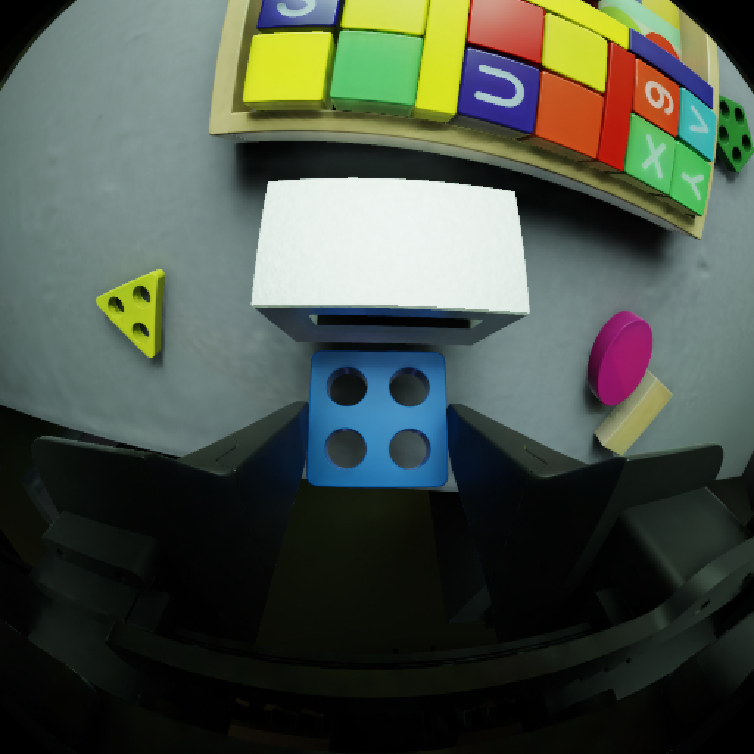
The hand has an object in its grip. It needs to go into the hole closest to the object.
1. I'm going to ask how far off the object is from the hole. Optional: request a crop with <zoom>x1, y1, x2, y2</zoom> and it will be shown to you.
<zoom>250, 280, 560, 590</zoom>
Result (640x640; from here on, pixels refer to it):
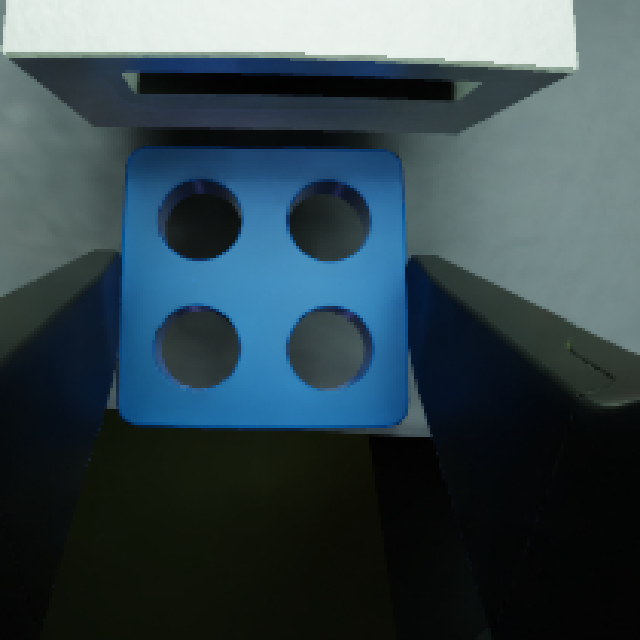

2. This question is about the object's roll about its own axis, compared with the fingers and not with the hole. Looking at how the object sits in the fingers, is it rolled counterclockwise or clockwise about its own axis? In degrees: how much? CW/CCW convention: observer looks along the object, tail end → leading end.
0°

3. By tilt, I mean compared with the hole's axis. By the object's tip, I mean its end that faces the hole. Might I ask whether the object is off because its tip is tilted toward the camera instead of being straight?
No

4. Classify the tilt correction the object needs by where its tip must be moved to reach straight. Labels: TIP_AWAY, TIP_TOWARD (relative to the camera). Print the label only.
TIP_TOWARD

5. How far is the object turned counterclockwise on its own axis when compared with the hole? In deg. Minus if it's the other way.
+1

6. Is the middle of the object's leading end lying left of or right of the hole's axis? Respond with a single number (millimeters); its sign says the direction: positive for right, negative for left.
-5.5

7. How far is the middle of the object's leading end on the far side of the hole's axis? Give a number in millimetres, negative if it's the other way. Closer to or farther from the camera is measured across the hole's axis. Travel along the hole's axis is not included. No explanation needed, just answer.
+17.3

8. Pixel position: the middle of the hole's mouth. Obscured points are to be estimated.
(301, 86)

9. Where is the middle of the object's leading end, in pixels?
(264, 153)

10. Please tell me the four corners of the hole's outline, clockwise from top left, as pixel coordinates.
(119, 72), (484, 82), (456, 101), (135, 93)

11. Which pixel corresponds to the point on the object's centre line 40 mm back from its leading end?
(262, 400)

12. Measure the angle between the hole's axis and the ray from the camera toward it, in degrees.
77°

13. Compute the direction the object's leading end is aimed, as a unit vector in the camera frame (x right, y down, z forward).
[0.01, -0.97, 0.24]

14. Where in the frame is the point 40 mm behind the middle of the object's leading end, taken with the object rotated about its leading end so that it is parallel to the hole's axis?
(260, 395)

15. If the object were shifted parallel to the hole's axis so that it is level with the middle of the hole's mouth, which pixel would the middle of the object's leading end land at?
(265, 108)

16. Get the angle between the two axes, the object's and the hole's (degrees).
10°
